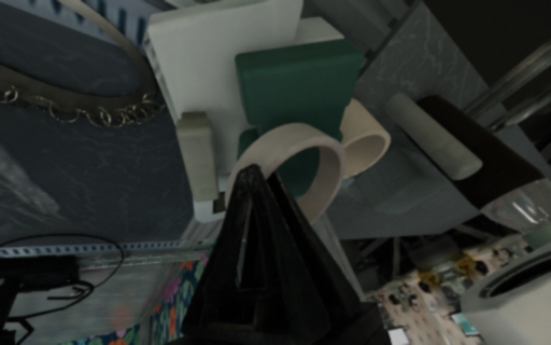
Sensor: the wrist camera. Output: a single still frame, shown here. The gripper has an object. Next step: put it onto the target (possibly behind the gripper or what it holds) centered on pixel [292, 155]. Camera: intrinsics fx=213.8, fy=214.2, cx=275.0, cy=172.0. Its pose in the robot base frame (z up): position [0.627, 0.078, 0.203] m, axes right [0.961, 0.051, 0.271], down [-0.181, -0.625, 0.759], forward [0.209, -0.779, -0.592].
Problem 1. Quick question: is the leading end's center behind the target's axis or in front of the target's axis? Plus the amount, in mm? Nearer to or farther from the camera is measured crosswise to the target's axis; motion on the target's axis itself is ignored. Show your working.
Leading end at [281, 180], target at [292, 155]
Gap along the axis ≈ 29.7 mm
Pushed straight on, it lands at [270, 152]
Its miss has a component of 11.2 px toward the viewer
Scale that way ≈ 0.76 px/mm
Offset = 11.2 / 0.76 = 14.7 mm
=> In front, 14.7 mm
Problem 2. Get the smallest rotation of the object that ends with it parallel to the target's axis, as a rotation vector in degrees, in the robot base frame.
[12, -19, 0]
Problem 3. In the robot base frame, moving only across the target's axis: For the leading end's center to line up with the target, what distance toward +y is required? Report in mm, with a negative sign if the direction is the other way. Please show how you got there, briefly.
Move to the right ≈ 15.8 mm, along [0.94, 0.33, 0.00]
Move away from the viewer ≈ 14.8 mm, along [0.33, -0.94, 0.00]
y: 15.8 × 0.33 + 14.8 × -0.94 = -8.7 mm
=> -8.7
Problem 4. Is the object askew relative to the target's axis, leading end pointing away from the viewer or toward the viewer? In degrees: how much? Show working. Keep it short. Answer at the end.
Leading end at [281, 180]
20 mm back along its center line: [298, 196]
If it were straight, that would be at [289, 203]
The difference has a component of 1.3 px toward the viewer
At about 0.69 px/mm, that's 1.3 / 0.69 = 1.9 mm
Its tail end leans asin(1.9 / 20) = 5° that way, so its leading end points away from the viewer
=> Away, 5°
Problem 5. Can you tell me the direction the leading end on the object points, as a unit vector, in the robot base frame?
[-0.32, -0.21, -0.92]
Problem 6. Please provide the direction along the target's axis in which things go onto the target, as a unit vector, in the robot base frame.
[0.00, 0.00, -1.00]
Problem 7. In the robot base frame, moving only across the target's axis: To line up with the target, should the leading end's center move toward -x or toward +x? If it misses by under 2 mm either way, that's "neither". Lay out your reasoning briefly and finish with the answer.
Move to the right ≈ 15.8 mm, along [0.94, 0.33, 0.00]
Move away from the viewer ≈ 14.8 mm, along [0.33, -0.94, 0.00]
x: 15.8 × 0.94 + 14.8 × 0.33 = 19.7 mm
=> +x
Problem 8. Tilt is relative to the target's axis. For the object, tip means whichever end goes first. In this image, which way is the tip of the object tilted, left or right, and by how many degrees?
Left, 22 degrees
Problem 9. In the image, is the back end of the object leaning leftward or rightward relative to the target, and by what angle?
Rightward, 22°
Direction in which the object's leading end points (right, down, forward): [-0.57, -0.51, 0.64]
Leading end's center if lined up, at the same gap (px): [304, 182]
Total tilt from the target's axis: 23°
